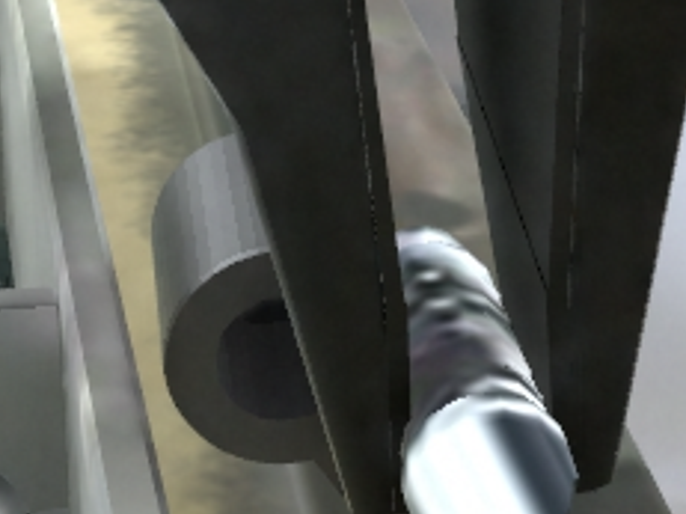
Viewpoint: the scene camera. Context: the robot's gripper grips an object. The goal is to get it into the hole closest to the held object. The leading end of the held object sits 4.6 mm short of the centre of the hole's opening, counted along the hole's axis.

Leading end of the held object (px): x=417, y=271
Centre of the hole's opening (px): x=286, y=359
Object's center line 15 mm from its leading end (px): x=456, y=384
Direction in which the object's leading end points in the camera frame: [-0.19, -0.38, 0.90]
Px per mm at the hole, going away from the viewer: 14.3
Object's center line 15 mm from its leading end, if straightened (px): x=453, y=387
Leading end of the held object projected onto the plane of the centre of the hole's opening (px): x=407, y=240
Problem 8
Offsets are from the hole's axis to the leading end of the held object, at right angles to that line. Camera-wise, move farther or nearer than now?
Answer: Farther
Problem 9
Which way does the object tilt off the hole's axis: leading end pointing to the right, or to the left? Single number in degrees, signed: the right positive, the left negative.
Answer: -0.6
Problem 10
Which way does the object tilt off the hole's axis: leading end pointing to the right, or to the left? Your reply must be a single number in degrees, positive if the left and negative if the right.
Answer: +0.6
